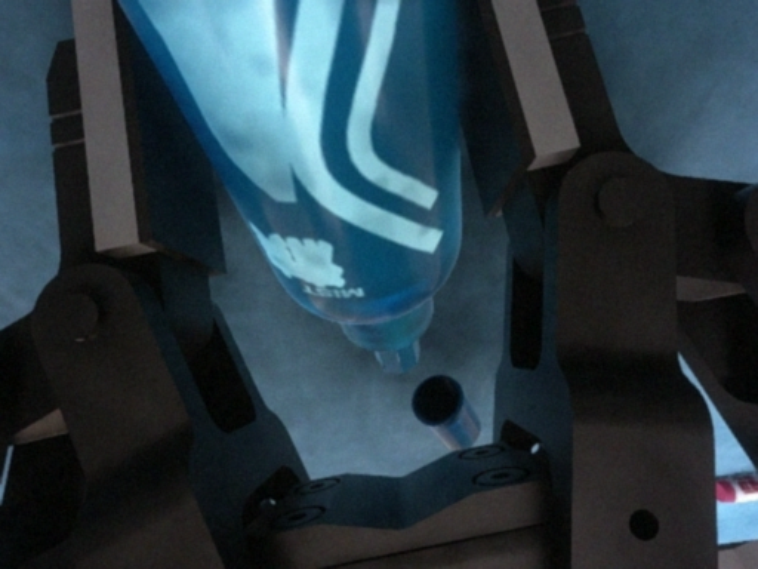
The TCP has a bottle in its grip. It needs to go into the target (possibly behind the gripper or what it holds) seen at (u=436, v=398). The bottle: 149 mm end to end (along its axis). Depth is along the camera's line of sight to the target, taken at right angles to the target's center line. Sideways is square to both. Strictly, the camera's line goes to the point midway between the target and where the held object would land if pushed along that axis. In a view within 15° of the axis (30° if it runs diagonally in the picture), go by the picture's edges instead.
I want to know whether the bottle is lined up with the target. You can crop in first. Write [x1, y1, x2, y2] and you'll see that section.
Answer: [240, 240, 500, 500]
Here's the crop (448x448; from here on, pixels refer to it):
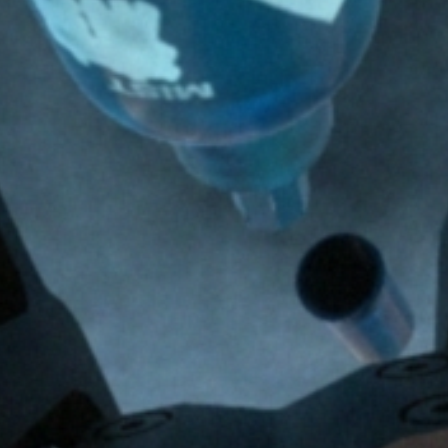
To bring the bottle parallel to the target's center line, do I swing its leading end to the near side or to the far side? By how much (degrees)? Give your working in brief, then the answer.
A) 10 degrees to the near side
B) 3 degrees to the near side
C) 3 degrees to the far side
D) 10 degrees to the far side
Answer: Leading end at (272, 197)
30 mm back along its center line: (245, 100)
If it were straight, that would be at (199, 99)
The difference has a component of 24.3 px to the near side
At about 4.64 px/mm, that's 24.3 / 4.64 = 5.2 mm
Its back end leans asin(5.2 / 30) = 10° that way, so its leading end points to the far side
Answer: A
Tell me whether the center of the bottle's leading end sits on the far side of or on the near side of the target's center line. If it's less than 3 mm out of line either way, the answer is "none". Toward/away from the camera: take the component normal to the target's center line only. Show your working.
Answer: Leading end at (272, 197), target at (338, 274)
Gap along the axis ≈ 20.4 mm
Pushed straight in, it lands at (311, 248)
Its miss has a component of 36.5 px to the far side
Scale that way ≈ 4.52 px/mm
Offset = 36.5 / 4.52 = 8.1 mm
Answer: Far side
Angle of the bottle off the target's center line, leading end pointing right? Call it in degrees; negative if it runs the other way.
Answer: -11
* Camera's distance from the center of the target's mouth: 15.3 cm
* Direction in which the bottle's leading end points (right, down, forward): [0.17, 0.60, 0.78]
